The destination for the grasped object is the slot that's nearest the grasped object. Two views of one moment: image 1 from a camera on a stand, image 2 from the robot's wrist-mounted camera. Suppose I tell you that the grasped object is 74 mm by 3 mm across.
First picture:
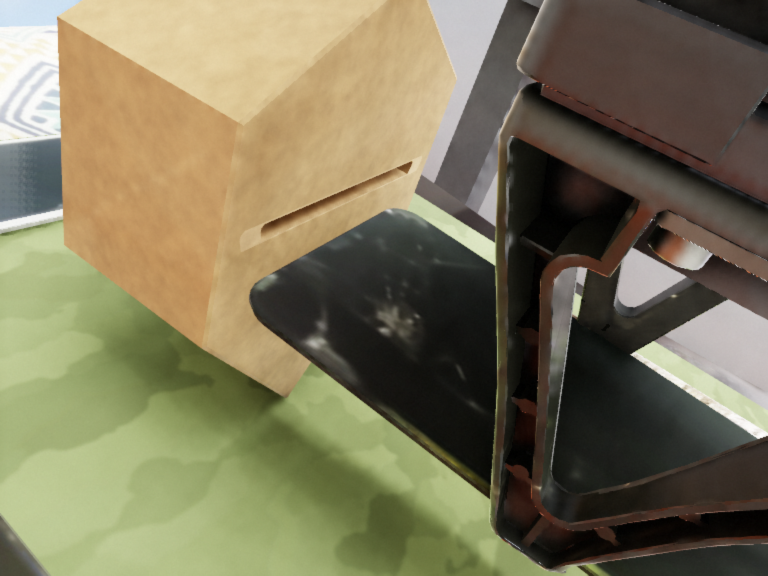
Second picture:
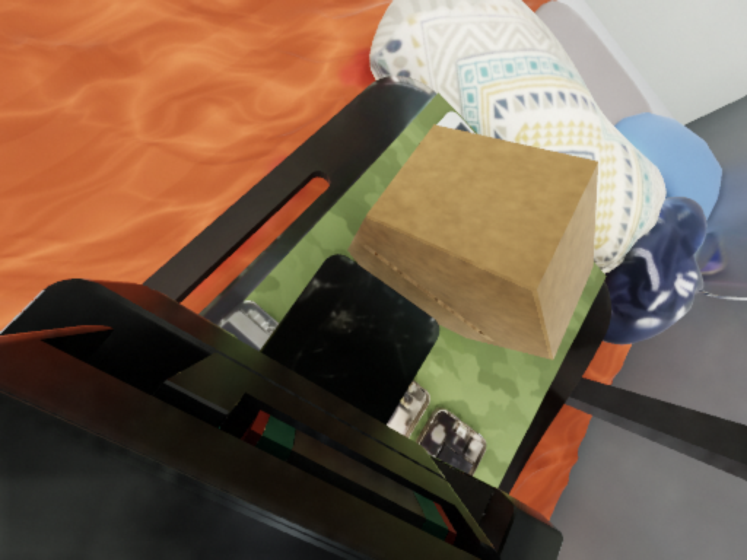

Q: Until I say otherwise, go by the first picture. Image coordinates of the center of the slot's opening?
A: (349, 194)

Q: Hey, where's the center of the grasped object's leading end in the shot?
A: (331, 242)

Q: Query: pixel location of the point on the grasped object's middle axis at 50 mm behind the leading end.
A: (493, 355)

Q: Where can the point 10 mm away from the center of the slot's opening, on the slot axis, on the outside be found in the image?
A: (377, 210)

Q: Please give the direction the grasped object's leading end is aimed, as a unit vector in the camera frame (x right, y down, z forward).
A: [-0.80, -0.56, 0.22]

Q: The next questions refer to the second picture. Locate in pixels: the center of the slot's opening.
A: (431, 295)

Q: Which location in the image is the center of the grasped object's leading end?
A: (392, 288)

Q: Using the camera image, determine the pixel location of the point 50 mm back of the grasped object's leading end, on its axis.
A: (338, 370)

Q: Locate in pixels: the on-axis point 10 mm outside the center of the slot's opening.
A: (421, 311)

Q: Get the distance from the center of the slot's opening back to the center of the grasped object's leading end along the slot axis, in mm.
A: 8.5 mm

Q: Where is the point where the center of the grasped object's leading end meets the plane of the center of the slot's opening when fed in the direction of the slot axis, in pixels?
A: (400, 275)

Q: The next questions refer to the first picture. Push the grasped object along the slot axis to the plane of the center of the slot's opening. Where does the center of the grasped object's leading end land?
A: (305, 226)

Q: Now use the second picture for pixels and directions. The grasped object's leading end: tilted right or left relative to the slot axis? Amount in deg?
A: 0°

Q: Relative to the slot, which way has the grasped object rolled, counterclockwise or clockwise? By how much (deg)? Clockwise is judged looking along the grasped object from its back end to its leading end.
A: 0°

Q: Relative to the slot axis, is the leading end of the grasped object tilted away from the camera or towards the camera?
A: towards

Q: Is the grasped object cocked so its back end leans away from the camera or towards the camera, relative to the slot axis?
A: away

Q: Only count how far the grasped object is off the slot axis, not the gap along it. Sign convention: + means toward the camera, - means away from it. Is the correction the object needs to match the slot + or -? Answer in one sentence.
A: The correction is -.

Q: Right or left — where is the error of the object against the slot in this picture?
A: Left

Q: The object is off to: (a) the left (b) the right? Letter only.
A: a

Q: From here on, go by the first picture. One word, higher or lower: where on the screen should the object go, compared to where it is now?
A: higher

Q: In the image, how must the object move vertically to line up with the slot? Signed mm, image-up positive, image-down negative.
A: +13.7 mm

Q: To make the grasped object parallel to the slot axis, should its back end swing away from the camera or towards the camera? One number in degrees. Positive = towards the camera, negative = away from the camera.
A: 3
